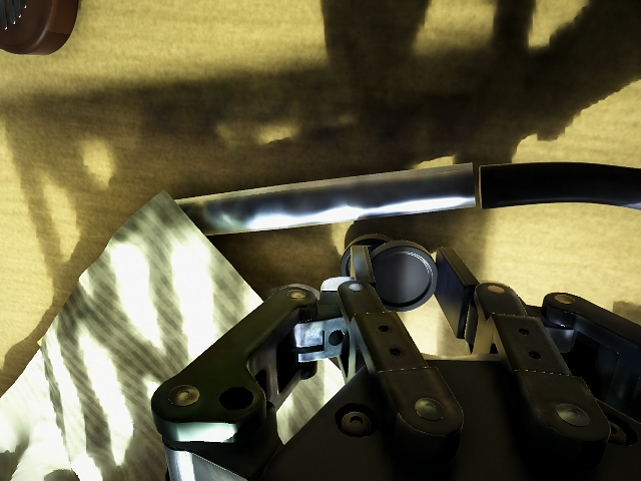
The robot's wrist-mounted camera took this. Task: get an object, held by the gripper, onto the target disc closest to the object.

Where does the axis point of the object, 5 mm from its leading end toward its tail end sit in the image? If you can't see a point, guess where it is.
(400, 278)
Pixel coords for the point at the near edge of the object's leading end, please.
(407, 240)
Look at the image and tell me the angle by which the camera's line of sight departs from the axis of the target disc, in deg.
27
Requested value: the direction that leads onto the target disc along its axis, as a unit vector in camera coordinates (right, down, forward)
[0.26, -0.37, 0.89]
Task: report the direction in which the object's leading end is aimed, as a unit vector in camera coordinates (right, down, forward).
[0.02, -0.38, 0.92]
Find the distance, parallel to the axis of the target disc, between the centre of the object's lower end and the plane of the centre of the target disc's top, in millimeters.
6 mm
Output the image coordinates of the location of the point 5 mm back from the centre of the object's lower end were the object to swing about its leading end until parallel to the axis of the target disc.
(397, 278)
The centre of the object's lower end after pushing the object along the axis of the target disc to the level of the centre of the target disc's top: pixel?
(399, 267)
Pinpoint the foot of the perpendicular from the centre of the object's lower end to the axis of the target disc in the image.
(371, 276)
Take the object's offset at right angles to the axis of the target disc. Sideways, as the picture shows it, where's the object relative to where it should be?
Too far right
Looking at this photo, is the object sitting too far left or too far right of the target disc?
It's sitting too far right.
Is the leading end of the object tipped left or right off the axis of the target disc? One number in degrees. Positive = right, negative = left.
-14
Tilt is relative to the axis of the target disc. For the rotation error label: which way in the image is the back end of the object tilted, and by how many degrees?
Right, 14°
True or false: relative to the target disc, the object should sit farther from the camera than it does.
True
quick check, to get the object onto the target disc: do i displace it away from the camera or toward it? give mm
away from the camera, 5 mm
